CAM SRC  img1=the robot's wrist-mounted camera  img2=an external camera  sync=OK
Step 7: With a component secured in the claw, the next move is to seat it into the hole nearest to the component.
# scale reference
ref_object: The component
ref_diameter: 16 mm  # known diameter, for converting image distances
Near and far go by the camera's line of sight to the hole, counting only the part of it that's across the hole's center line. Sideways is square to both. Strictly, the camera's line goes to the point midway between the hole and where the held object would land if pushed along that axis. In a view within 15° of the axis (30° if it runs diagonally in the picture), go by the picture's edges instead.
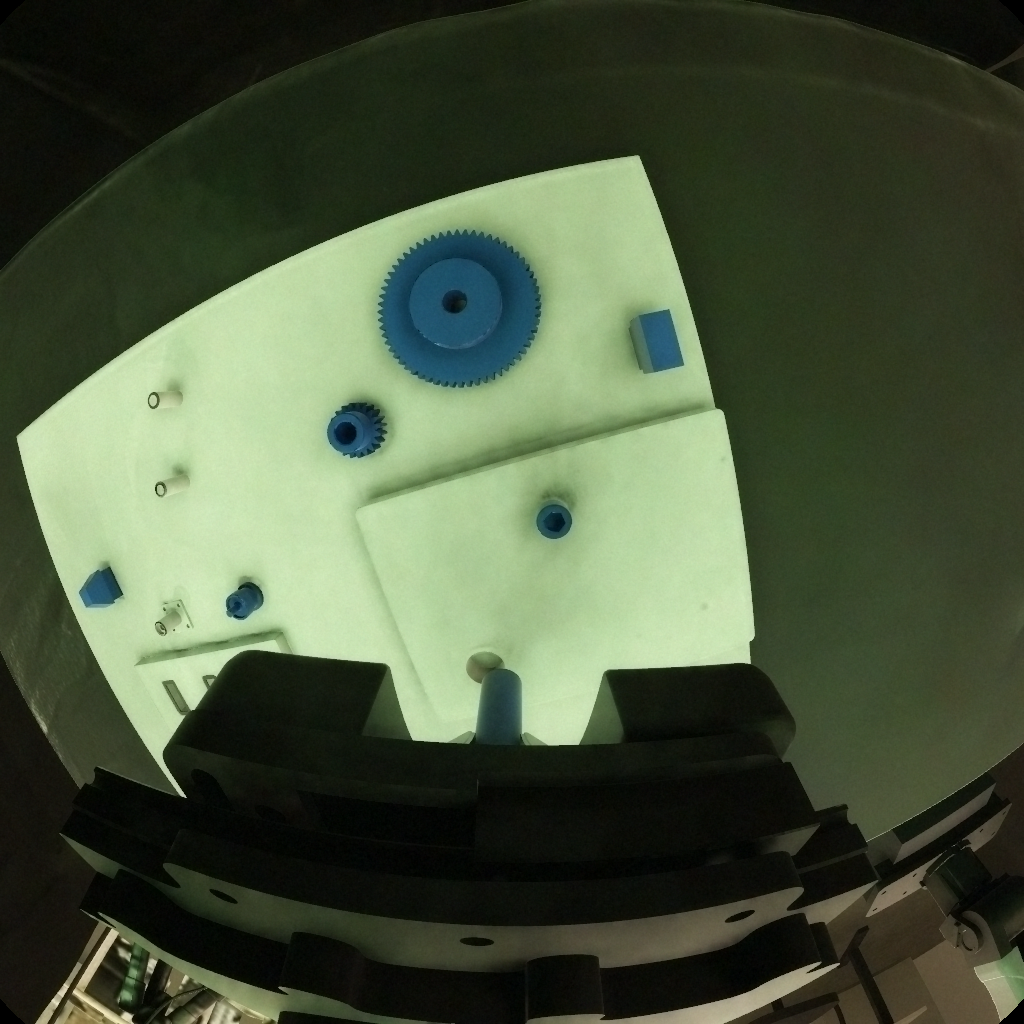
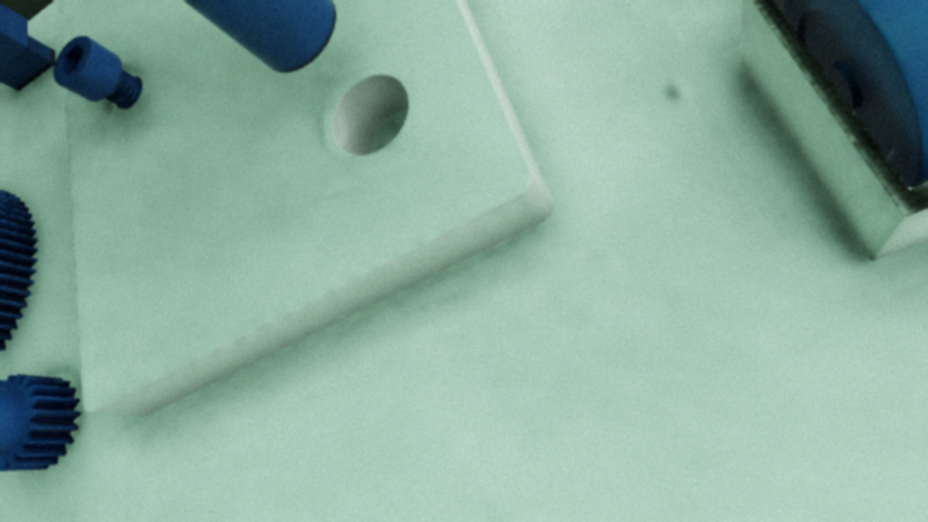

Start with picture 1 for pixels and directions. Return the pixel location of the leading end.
(501,684)

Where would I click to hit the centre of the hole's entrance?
(485,668)

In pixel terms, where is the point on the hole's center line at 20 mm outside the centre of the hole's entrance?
(482,694)

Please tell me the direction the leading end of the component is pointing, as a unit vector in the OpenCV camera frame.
[0.02, -0.22, 0.97]

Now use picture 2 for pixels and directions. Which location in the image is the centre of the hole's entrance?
(369,114)

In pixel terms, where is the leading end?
(299,32)

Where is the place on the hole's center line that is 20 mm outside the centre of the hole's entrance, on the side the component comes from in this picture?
(303,55)

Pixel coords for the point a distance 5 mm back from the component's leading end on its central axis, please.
(280,14)

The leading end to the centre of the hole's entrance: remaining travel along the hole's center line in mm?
17 mm

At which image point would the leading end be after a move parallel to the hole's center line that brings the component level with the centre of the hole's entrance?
(355,84)

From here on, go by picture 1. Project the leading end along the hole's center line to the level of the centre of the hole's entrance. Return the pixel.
(503,662)

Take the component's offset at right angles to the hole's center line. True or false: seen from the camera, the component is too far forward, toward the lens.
True

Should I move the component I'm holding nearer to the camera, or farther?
I should move it farther.
